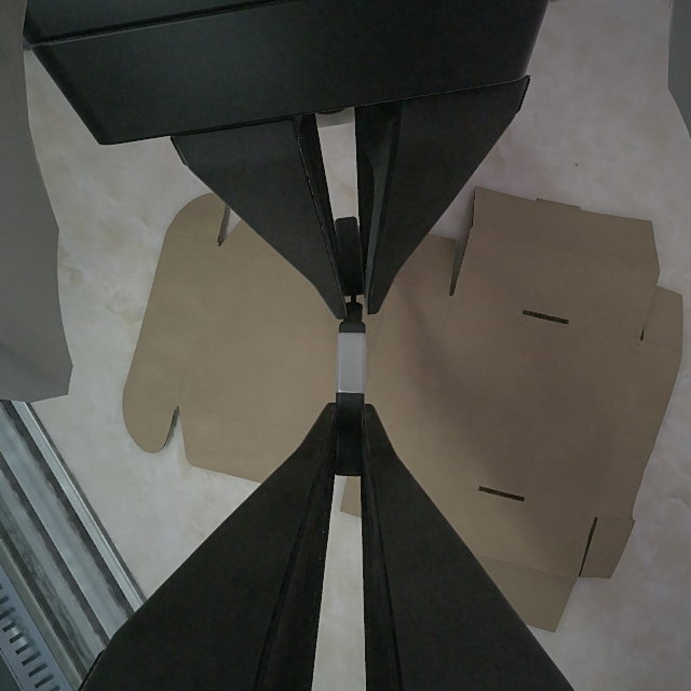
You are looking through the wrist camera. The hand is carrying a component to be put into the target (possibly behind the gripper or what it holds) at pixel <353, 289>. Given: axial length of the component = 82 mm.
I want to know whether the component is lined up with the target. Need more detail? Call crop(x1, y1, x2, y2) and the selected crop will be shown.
crop(300, 260, 410, 370)
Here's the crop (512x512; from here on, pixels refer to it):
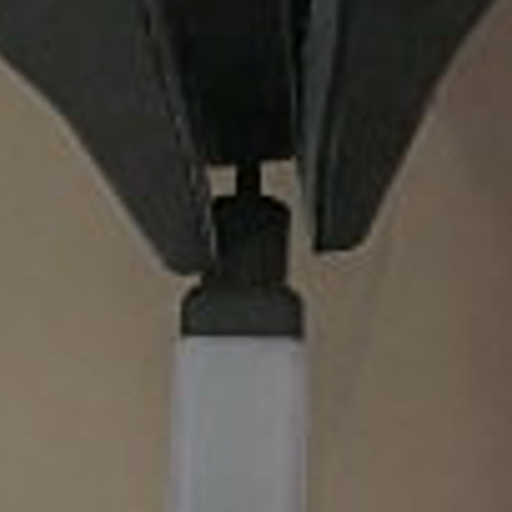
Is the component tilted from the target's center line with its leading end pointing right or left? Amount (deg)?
right, 8 degrees
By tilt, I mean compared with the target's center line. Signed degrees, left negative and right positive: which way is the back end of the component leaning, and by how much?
-8°
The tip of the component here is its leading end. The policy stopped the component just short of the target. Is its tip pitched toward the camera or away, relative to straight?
Its tip is pitched toward the camera.
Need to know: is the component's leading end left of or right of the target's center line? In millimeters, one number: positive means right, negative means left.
-0.3
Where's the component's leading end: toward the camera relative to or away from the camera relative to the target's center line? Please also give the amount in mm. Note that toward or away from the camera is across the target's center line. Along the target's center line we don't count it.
away, 0.4 mm
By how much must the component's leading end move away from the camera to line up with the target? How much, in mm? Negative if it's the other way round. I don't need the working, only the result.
-0.4
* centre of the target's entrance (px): (250, 134)
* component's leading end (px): (249, 152)
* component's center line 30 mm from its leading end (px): (240, 422)
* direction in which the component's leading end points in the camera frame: [0.04, -0.97, 0.24]
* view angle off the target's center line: 59 degrees
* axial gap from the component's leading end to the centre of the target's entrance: 2.0 mm
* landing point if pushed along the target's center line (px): (247, 136)
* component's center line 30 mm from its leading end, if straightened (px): (281, 415)
